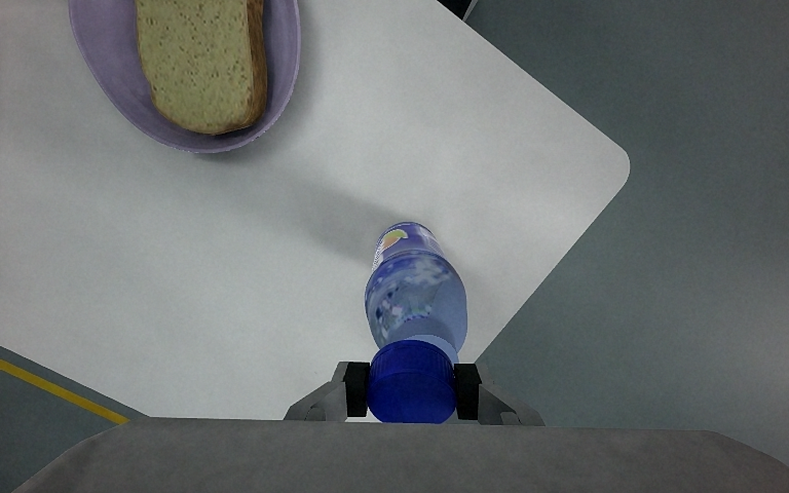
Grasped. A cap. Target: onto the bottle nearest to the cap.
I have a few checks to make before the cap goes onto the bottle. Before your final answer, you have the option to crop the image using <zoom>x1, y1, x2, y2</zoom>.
<zoom>310, 280, 480, 450</zoom>
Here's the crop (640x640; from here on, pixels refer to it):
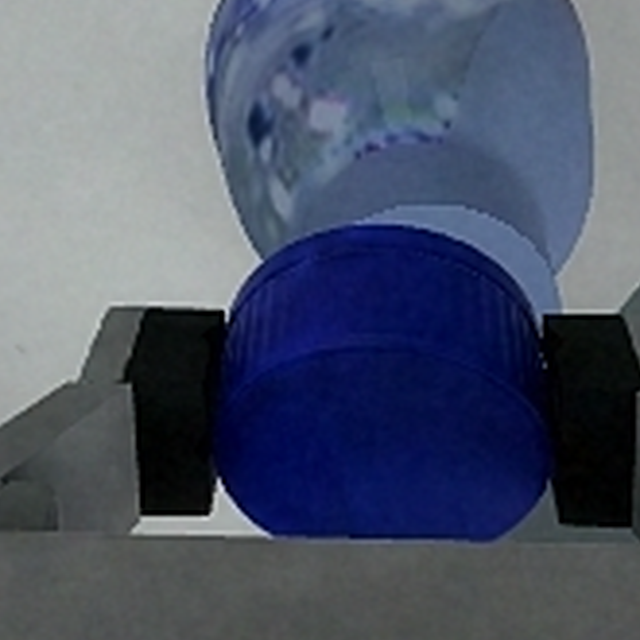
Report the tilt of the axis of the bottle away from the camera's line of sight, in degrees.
37
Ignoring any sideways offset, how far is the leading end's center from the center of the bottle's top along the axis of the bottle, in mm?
4.3 mm
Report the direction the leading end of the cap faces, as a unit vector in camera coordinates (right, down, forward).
[0.04, -0.44, 0.90]
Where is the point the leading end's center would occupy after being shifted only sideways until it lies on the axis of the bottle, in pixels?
[436, 337]
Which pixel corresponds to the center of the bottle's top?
[433, 316]
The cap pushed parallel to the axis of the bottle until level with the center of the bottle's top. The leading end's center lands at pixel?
[380, 320]
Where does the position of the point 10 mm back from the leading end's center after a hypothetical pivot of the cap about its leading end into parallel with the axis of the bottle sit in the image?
[386, 396]
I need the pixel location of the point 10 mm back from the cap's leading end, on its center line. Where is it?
[382, 407]
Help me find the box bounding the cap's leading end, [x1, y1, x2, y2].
[227, 222, 538, 447]
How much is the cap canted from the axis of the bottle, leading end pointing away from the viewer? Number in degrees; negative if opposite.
-10
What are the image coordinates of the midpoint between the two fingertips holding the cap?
[382, 351]
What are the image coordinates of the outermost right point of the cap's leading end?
[540, 333]
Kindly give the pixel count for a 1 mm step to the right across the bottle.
7.5
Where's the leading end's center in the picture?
[382, 341]
